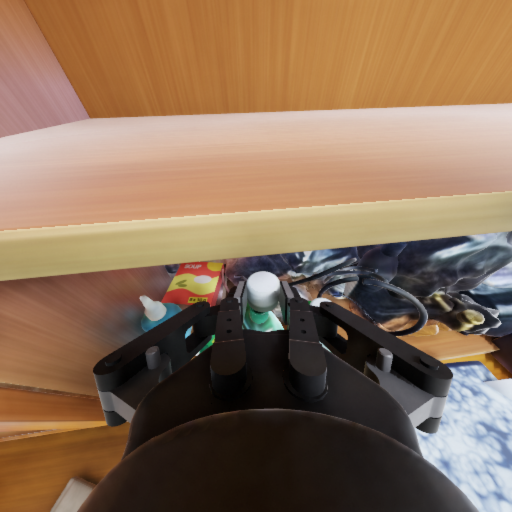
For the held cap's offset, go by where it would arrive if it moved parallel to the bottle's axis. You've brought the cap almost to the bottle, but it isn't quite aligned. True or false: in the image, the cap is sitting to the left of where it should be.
False

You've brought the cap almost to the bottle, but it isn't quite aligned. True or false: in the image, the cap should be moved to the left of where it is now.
True

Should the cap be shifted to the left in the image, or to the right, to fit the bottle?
It should be shifted to the left.

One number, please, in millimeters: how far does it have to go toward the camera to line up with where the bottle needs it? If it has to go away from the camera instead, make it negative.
-7 mm

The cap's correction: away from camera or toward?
Away from the camera.

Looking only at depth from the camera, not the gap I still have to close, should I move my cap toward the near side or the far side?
Toward the far side.

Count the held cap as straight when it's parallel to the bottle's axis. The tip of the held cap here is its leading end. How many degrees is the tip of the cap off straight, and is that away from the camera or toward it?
8.0°, toward the camera

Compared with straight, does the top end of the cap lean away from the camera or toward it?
away
